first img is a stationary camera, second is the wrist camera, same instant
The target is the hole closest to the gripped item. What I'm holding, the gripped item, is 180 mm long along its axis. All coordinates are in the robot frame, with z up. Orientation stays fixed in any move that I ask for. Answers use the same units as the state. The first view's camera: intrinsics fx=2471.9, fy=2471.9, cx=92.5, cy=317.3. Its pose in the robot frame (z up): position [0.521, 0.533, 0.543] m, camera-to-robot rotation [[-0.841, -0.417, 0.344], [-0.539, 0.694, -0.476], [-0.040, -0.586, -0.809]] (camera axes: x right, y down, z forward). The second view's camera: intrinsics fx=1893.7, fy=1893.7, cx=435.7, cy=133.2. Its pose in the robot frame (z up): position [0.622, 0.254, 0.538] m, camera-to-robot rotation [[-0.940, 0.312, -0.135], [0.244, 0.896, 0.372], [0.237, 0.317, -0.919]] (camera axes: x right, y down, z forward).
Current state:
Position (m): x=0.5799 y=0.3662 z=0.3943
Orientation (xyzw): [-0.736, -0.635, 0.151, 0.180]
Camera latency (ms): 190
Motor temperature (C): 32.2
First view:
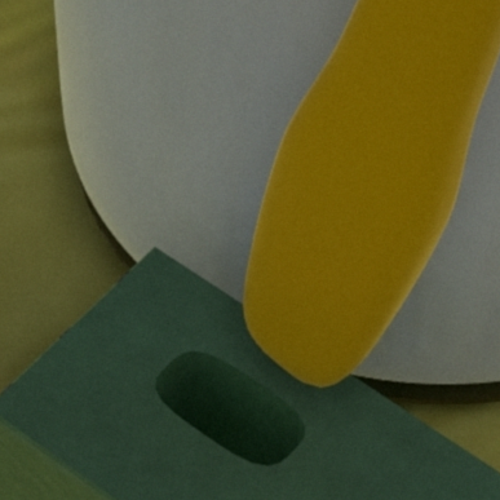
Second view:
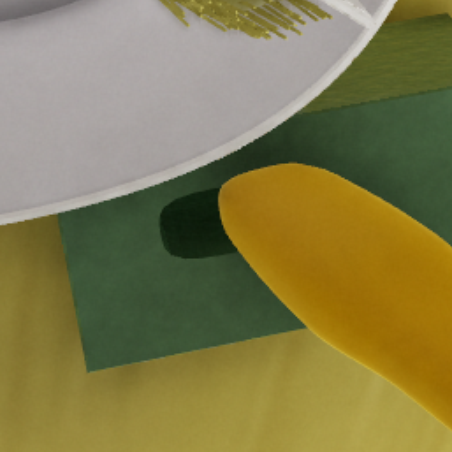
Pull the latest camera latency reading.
190 ms

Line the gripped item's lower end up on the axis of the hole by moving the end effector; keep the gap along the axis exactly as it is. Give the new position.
x=0.5852 y=0.3734 z=0.3943
